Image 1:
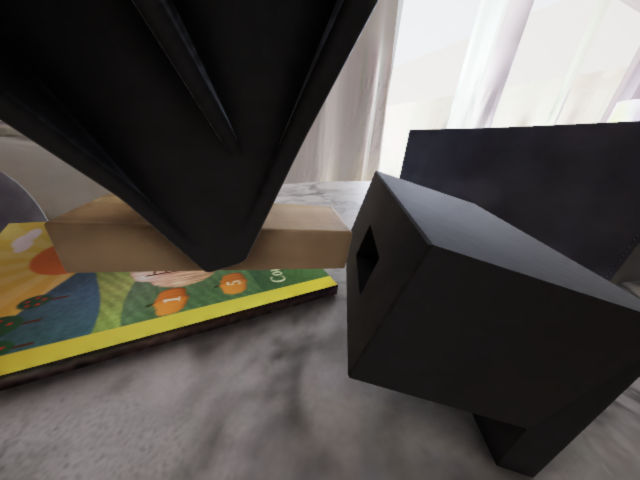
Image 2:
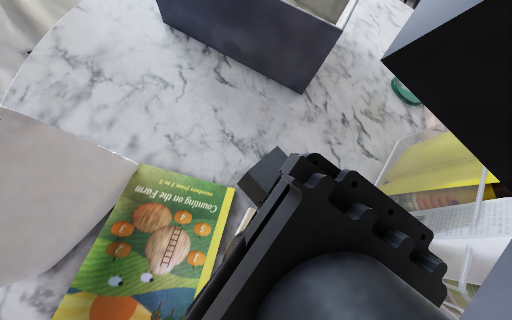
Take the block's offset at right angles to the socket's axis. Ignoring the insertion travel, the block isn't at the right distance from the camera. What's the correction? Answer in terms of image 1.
Bring it closer to the camera.
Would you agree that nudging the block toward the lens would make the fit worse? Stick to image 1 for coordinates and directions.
No
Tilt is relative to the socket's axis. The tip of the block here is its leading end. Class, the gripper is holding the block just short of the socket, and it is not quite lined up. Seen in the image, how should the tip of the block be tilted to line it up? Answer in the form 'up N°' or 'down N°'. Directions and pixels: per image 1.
down 16°
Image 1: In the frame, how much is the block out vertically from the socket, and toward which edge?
4.5 mm, toward the top edge
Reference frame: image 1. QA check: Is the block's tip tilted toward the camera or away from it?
The tip is tilted 13° away from the camera.
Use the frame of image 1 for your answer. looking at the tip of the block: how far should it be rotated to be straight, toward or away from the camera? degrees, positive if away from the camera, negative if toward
-13°
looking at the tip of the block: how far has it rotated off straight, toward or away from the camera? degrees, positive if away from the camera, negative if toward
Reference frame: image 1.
+13°
